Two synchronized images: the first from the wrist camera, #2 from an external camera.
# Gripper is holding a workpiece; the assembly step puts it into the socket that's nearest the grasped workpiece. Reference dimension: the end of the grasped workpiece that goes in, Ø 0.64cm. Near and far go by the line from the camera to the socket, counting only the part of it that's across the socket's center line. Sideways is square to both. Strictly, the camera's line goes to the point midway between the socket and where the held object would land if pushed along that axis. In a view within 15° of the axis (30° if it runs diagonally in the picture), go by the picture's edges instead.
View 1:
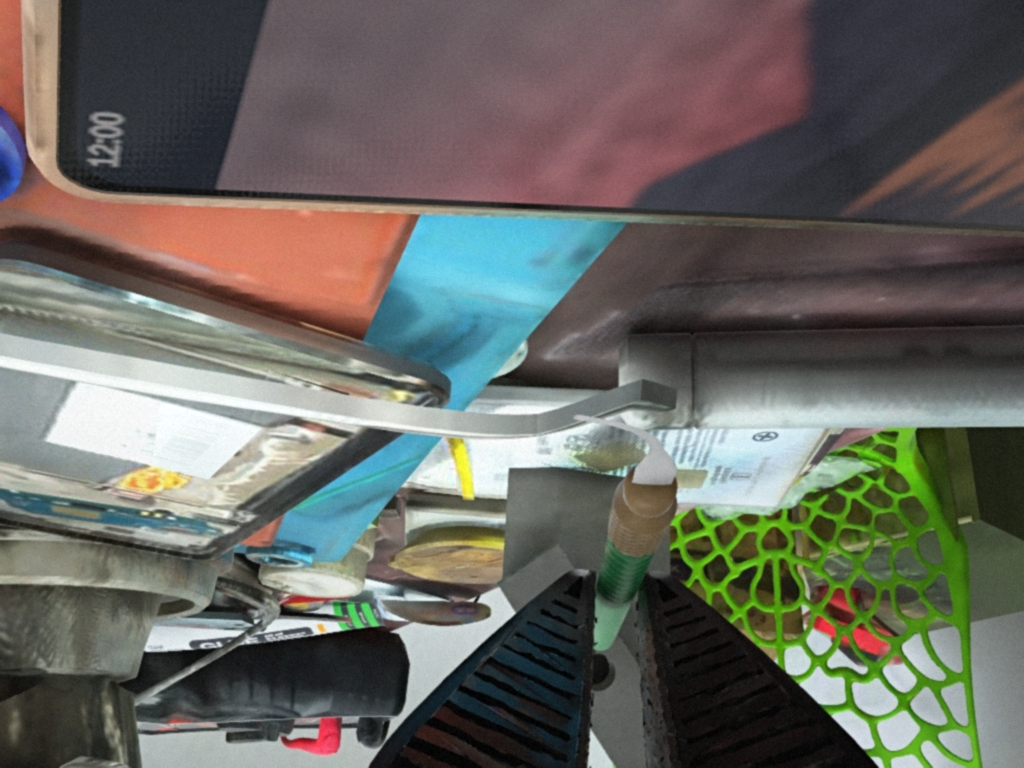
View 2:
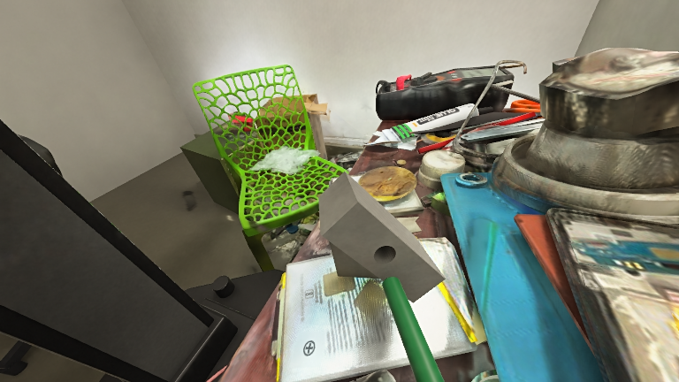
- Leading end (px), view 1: [600, 636]
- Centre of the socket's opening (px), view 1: [597, 672]
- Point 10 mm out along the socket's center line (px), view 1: [599, 674]
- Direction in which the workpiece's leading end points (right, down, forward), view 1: [0.04, 0.35, 0.93]
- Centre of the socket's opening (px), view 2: [384, 255]
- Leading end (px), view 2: [390, 281]
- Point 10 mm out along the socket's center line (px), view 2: [394, 275]
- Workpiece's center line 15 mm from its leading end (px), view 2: [407, 325]
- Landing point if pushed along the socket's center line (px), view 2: [386, 271]
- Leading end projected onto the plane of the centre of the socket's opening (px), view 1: [599, 636]

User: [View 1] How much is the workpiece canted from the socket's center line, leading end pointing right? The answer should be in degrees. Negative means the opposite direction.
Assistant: 1

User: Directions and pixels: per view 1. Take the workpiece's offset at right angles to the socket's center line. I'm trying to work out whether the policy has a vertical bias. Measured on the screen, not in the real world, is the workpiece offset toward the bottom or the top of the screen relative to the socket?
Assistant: Top

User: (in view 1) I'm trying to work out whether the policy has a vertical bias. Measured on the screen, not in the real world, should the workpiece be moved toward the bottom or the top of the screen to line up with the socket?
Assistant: Bottom

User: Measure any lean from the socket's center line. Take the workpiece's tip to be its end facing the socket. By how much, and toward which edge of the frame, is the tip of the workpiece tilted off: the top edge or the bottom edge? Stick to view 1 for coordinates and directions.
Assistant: 7° toward the bottom edge

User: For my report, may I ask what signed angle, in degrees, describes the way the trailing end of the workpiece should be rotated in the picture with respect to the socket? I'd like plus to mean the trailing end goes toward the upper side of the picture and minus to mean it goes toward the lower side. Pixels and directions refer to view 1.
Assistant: -7°

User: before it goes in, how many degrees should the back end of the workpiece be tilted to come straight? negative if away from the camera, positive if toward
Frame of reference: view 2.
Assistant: +7°

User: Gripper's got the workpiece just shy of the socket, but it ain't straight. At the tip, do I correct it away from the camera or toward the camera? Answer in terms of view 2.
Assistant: Away
